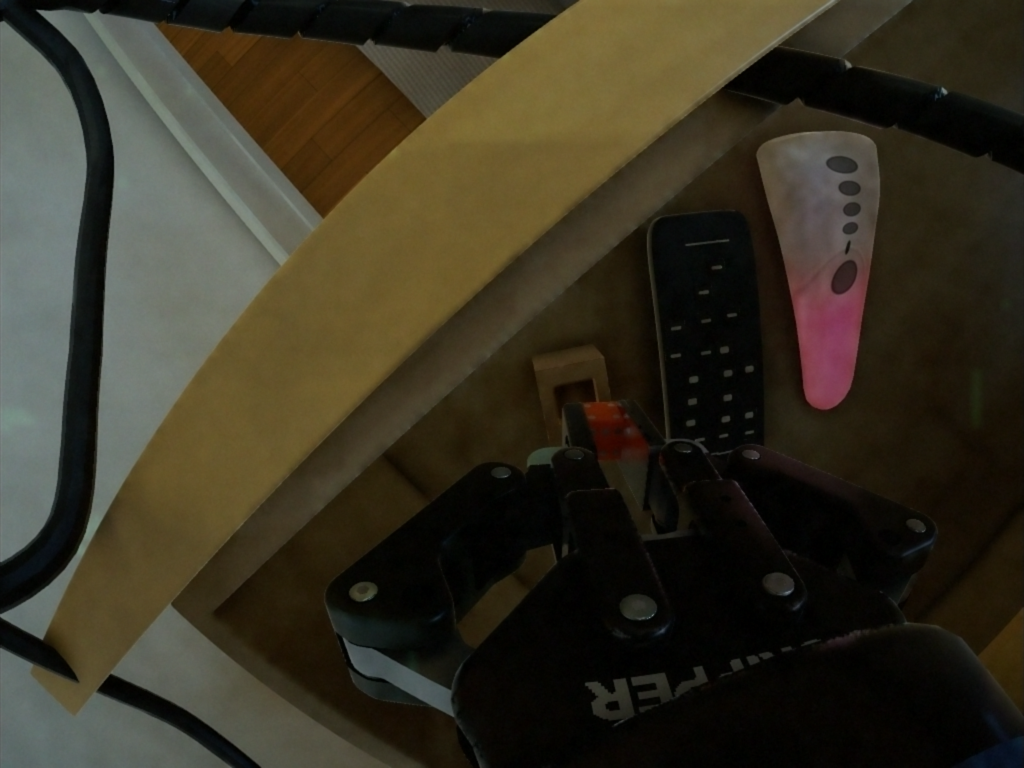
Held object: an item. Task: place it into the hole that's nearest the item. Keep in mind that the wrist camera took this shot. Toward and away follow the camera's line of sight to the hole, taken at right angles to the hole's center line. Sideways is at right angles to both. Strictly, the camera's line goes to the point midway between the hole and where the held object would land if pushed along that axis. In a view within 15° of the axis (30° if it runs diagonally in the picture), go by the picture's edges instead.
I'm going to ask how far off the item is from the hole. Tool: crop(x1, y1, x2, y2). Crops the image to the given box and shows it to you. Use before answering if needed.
crop(540, 340, 660, 460)
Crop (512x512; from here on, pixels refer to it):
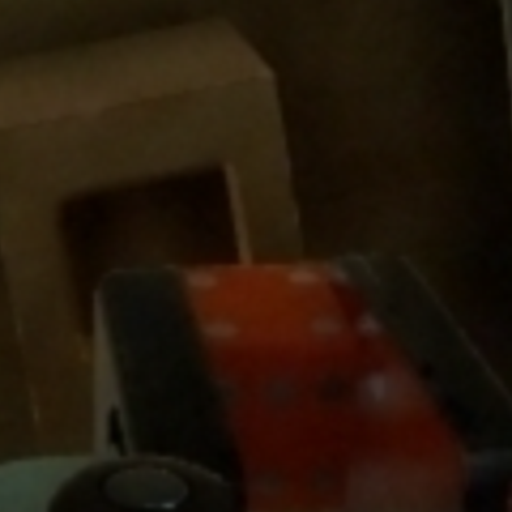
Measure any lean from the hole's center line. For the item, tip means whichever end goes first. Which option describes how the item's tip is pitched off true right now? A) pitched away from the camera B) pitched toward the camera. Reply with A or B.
B
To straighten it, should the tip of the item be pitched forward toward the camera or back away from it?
The tip should be pitched back away from the camera.
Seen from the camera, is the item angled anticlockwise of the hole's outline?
No
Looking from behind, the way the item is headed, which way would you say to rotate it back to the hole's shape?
Counterclockwise.
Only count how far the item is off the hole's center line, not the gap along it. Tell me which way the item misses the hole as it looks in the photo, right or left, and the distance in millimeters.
Right, 3.5 millimeters
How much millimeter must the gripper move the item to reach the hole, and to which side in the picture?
3.5 mm to the left
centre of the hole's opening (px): (158, 265)
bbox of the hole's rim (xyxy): [49, 157, 263, 370]
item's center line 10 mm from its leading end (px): (262, 403)
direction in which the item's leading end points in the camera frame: [-0.04, -0.41, 0.91]
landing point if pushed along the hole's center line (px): (192, 250)
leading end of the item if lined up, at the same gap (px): (200, 359)
